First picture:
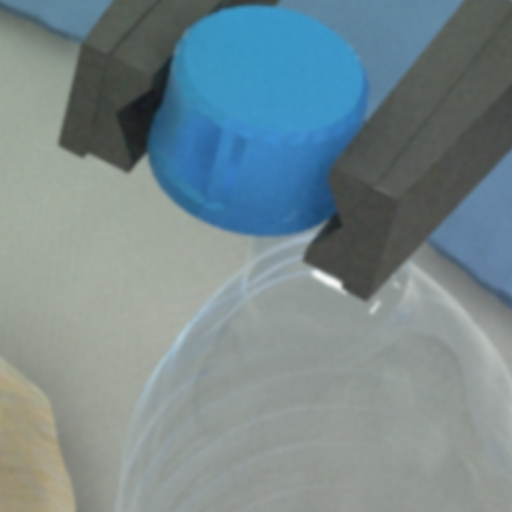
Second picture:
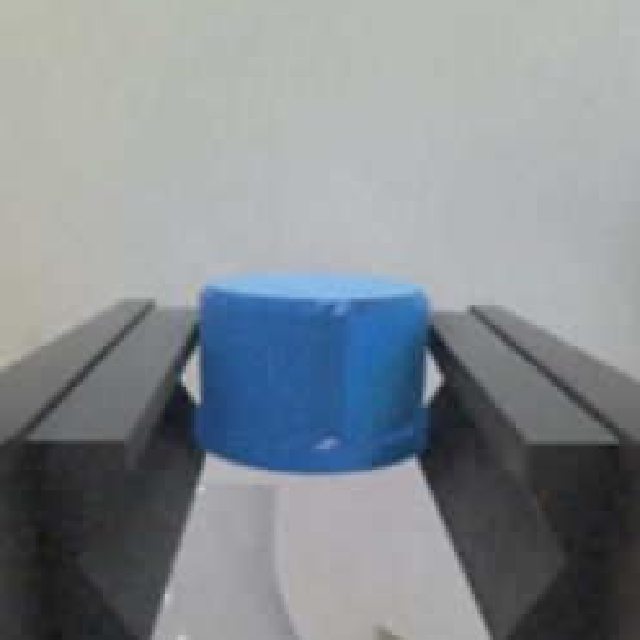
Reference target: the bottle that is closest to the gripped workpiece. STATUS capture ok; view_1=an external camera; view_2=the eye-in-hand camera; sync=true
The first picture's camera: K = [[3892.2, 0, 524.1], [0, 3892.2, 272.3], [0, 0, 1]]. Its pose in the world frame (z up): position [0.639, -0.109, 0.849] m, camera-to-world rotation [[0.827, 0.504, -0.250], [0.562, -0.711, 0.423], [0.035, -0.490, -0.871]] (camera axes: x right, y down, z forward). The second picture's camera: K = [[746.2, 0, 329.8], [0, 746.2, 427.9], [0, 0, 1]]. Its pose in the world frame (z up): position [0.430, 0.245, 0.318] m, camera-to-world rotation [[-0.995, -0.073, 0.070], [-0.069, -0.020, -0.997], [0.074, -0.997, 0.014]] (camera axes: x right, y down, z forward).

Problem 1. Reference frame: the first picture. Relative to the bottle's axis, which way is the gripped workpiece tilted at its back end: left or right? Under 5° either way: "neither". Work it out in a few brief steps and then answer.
Leading end at [249, 162]
20 mm back along its center line: [273, 71]
If it were straight, that would be at [246, 95]
The difference has a component of 28.0 px right
At about 6.49 px/mm, that's 28.0 / 6.49 = 4.3 mm
Its back end leans asin(4.3 / 20) = 12° that way, so its leading end points left
=> Right
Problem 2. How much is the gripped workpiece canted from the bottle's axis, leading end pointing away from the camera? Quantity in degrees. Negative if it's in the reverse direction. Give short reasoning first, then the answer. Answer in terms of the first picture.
Leading end at [249, 162]
20 mm back along its center line: [273, 71]
If it were straight, that would be at [246, 95]
The difference has a component of 27.2 px farther from the camera
At about 5.49 px/mm, that's 27.2 / 5.49 = 5.0 mm
Its back end leans asin(5.0 / 20) = 14° that way, so its leading end points closer to the camera
=> -14
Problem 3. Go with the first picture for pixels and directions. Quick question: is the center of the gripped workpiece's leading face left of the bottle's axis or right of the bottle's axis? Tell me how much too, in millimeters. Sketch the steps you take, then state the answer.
Leading end at [249, 162], bottle at [327, 264]
Gap along the axis ≈ 8.5 mm
Pushed straight on, it lands at [250, 189]
Its miss has a component of 73.9 px left
Scale that way ≈ 6.28 px/mm
Offset = 73.9 / 6.28 = 11.8 mm
=> Left, 11.8 mm
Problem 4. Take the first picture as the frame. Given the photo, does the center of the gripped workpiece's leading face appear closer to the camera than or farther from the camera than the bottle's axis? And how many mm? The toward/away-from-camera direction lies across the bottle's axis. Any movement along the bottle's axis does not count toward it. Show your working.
The first picture: leading end at [249, 162], bottle at [327, 264]
The second picture: leading end at [311, 432], bottle at [190, 480]
Let g be the gap along the axis, d the offset away from the first picture's camera, and s the offset to the right in the first picture
s ≈ -11.8 mm
In the first picture it looks 16.4 mm out along the axis: 0.49 g + 0.87 d + 0.02 s = 16.4
In the second picture it looks 7.9 mm out along the axis: 1.0 g - 0.06 d - 0.03 s = 7.9
Solving: g = 8.4 mm, d = 14.4 mm
=> Farther, 14.4 mm
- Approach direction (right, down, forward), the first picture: [-0.04, 0.49, 0.87]
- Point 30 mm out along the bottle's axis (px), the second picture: [205, 280]
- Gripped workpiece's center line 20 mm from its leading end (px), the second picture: [314, 290]
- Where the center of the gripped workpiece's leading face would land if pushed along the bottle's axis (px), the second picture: [307, 492]
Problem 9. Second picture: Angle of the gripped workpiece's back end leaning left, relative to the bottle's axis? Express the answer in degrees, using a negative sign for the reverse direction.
+4
